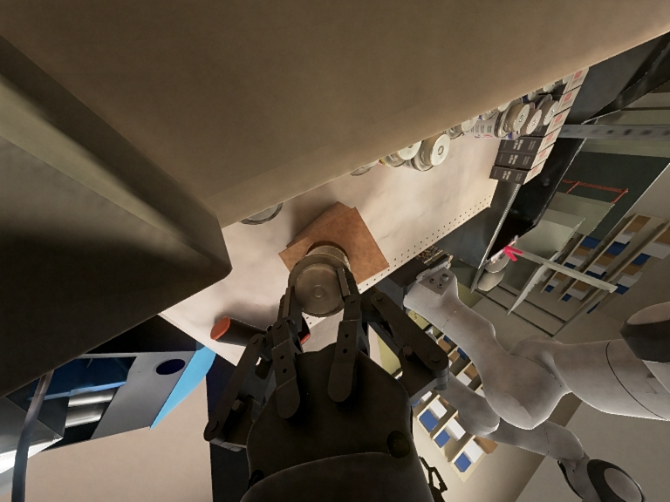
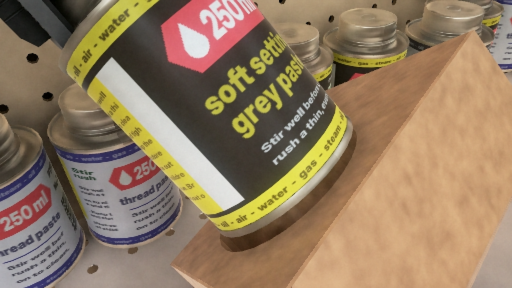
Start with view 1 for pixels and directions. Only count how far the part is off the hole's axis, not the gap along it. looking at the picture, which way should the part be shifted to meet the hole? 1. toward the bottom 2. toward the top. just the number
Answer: 2
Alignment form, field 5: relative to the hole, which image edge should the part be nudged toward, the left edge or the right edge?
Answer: Left edge
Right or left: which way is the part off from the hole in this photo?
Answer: It's off to the right.
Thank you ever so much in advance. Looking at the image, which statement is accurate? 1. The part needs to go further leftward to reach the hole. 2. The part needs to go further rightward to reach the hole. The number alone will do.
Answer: 1
